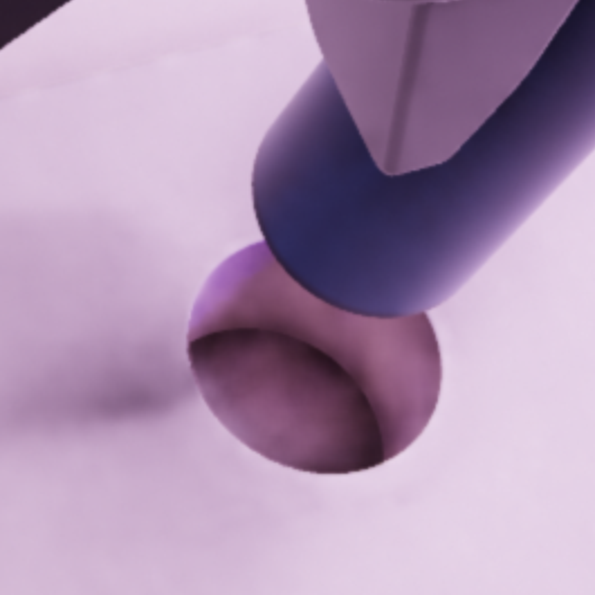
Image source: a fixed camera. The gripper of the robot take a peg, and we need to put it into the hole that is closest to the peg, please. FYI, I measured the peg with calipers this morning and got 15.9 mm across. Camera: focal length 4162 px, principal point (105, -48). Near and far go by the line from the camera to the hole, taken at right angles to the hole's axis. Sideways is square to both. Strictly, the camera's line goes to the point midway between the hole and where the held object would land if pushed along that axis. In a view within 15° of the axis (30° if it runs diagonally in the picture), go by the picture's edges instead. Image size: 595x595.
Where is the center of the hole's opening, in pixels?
(315, 352)
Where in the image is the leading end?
(368, 203)
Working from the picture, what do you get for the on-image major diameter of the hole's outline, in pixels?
263
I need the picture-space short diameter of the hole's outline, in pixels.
223
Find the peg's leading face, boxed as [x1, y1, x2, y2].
[250, 88, 486, 320]
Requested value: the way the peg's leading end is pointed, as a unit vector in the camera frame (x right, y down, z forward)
[-0.26, 0.42, 0.87]
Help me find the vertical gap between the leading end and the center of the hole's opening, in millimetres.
14.1
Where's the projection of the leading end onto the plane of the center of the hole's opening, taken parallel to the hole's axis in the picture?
(310, 304)
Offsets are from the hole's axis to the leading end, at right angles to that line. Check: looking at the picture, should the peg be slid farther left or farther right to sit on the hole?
Farther right
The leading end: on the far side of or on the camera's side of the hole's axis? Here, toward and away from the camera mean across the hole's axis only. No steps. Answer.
far side
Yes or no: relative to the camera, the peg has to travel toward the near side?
Yes
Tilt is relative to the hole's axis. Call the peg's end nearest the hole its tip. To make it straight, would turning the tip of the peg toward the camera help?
Yes
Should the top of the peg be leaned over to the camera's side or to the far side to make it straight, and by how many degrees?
To the far side, 5 degrees.
